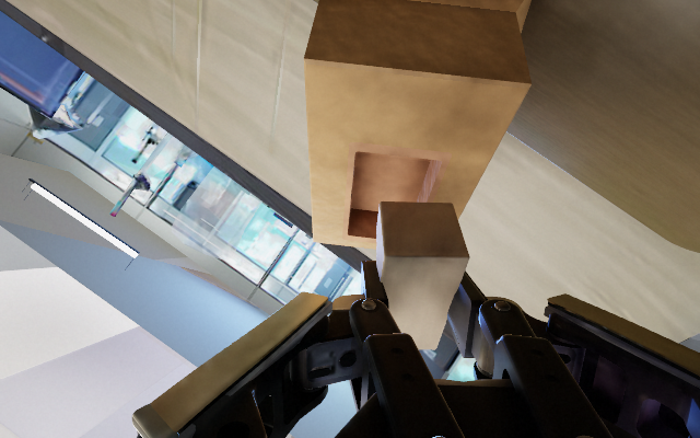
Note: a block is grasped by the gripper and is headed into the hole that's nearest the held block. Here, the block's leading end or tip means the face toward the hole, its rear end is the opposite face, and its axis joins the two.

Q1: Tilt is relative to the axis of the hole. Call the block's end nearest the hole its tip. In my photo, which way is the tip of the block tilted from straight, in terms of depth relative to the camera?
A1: Away from the camera
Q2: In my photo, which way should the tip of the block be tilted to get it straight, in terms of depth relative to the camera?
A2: Toward the camera
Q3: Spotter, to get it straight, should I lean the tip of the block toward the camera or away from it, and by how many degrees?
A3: Toward the camera, 15°
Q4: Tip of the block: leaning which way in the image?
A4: Left
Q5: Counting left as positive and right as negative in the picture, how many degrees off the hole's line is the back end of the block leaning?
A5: -7°
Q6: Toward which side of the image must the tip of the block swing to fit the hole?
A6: Right
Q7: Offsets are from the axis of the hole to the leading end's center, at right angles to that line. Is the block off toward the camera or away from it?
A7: away
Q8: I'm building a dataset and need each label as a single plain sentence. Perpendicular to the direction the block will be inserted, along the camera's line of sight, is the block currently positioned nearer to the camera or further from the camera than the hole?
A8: It is positioned further from the camera.
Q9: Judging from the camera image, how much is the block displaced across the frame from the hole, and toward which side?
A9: 9.1 mm toward the right
